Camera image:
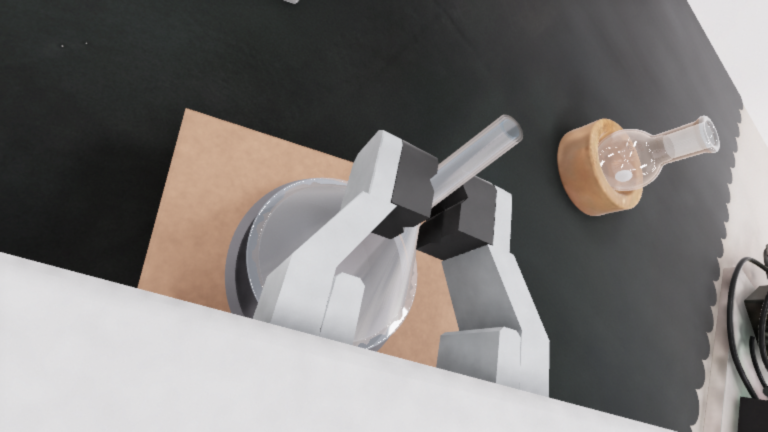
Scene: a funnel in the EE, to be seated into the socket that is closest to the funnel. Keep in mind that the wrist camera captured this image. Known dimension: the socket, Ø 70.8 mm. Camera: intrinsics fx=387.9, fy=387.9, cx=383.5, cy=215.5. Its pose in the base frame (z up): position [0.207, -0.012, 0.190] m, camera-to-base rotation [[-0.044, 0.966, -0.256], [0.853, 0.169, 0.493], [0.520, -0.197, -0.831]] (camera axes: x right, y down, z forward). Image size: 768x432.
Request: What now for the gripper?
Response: Tilt the funnel's tail end 11° toward the bottom of the picture, pivoting on its leading end. Move the funnel 3.8 mm toward the bottom of the picture and 2.3 mm further from the camera. Then slide it straight in.

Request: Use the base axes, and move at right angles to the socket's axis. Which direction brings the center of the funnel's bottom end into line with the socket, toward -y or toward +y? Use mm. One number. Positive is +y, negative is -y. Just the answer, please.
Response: 3.3

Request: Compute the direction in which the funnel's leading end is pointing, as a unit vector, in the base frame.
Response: [0.19, 0.06, -0.98]

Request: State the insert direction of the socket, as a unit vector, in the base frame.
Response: [0.00, 0.00, -1.00]

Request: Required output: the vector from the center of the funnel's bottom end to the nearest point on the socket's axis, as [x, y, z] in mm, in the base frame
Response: [3.0, 3.3, 0.0]

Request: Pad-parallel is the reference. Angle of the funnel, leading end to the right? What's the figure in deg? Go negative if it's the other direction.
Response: 0

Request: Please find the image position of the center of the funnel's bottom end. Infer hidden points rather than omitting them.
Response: [340, 259]

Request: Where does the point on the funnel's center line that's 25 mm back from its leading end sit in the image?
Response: [370, 235]

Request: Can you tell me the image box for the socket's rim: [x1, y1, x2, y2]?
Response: [235, 186, 401, 365]

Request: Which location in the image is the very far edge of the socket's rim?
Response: [399, 255]

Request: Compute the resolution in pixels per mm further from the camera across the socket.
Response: 2.3

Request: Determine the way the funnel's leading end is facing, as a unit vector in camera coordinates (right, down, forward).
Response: [-0.47, 0.38, 0.80]

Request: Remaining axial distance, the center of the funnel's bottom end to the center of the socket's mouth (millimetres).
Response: 17.7 mm

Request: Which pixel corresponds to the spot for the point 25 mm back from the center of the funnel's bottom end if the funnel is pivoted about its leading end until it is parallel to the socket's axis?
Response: [374, 250]

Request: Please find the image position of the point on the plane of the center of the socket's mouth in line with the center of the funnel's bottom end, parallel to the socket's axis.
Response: [321, 263]

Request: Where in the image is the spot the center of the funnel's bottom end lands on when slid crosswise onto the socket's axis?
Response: [347, 268]
